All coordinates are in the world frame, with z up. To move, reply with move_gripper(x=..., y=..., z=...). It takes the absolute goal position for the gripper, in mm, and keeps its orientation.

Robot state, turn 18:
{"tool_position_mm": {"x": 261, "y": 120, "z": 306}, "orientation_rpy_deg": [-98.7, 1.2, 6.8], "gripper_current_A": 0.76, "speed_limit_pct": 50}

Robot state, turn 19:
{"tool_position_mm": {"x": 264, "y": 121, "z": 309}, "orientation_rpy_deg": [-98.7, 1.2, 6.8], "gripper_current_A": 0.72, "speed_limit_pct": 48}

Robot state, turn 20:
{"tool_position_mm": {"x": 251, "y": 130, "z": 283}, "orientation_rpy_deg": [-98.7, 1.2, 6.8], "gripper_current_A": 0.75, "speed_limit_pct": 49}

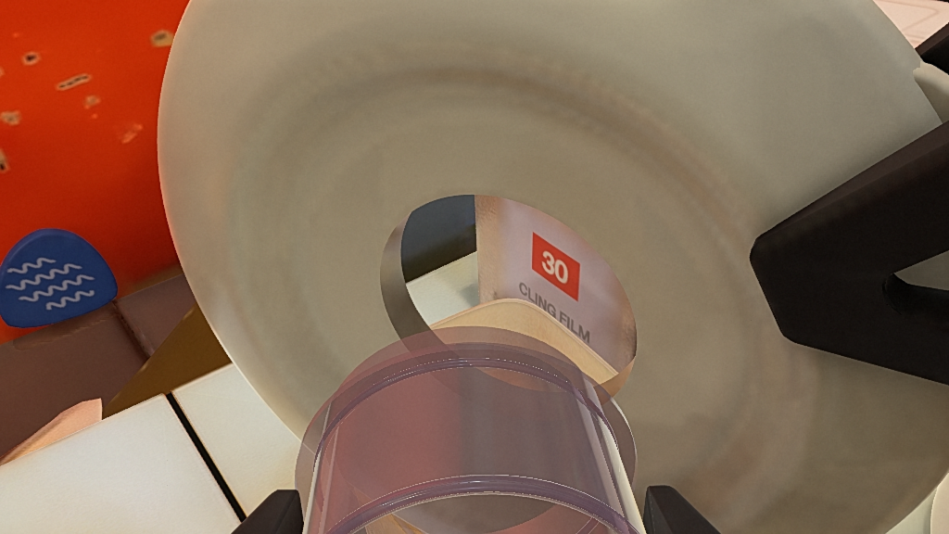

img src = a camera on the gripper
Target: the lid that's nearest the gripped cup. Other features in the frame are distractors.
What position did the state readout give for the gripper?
{"x": 251, "y": 130, "z": 283}
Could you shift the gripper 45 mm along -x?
move_gripper(x=206, y=130, z=283)
